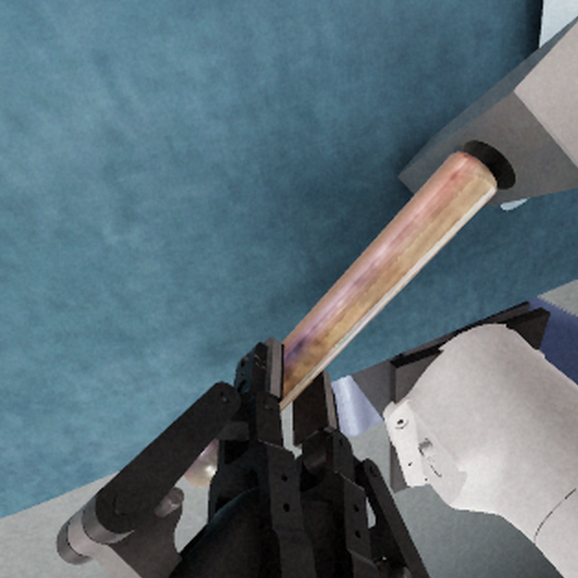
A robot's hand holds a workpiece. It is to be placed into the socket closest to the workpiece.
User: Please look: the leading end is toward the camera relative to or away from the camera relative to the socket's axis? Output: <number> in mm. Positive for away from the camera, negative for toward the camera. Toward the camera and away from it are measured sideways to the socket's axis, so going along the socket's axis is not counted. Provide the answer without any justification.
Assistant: -0.9
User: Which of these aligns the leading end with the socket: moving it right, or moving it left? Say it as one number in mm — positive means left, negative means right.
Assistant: -2.2
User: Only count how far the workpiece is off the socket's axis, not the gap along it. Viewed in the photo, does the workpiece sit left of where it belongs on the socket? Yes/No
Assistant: Yes
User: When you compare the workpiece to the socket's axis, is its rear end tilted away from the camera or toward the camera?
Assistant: away
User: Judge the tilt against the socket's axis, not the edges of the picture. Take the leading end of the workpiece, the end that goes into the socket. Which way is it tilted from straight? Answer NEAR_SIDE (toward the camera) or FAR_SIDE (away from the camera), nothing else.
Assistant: NEAR_SIDE
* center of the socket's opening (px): (488, 165)
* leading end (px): (475, 170)
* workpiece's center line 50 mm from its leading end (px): (388, 264)
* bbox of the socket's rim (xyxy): [462, 140, 515, 189]
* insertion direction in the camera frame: [0.67, -0.71, -0.19]
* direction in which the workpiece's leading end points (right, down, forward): [0.65, -0.71, -0.28]
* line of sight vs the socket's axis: 65°
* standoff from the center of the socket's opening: 4.7 mm
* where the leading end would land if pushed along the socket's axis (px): (484, 161)
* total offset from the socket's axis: 2.4 mm
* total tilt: 5°
